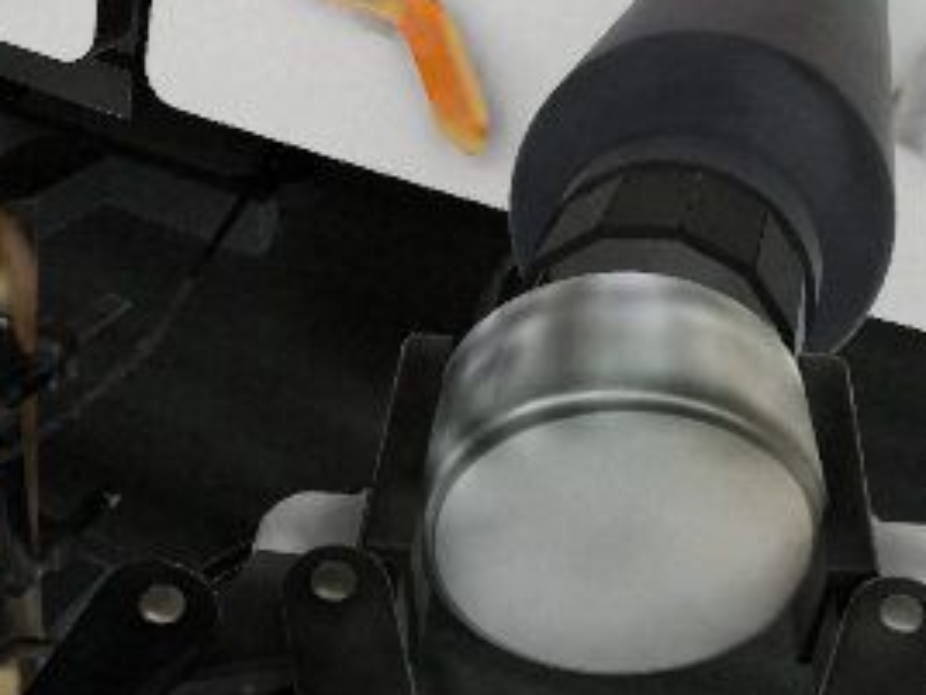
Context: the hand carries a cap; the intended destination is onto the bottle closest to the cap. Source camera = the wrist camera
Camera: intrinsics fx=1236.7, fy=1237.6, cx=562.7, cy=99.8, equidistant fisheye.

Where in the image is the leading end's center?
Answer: (620, 427)
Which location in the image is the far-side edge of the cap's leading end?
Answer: (566, 552)
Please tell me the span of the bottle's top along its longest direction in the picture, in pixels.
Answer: 303
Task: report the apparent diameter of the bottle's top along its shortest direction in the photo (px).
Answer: 257
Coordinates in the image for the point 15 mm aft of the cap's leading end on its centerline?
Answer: (622, 503)
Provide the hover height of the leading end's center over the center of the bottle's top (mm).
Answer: 14.0
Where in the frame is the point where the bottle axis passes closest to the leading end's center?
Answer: (625, 414)
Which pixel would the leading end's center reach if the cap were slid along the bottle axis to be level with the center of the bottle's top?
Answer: (640, 377)
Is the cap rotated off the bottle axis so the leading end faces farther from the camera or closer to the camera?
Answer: Closer
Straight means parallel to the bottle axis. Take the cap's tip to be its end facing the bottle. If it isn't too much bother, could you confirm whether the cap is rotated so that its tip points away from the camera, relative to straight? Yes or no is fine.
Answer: No
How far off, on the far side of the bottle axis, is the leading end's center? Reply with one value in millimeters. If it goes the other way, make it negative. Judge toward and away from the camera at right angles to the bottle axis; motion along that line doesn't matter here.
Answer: 2.2
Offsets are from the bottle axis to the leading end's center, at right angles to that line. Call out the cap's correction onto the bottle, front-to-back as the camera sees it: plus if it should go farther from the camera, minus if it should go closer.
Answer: -2.2 mm
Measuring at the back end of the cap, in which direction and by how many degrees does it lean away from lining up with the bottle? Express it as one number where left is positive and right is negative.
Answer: -15°
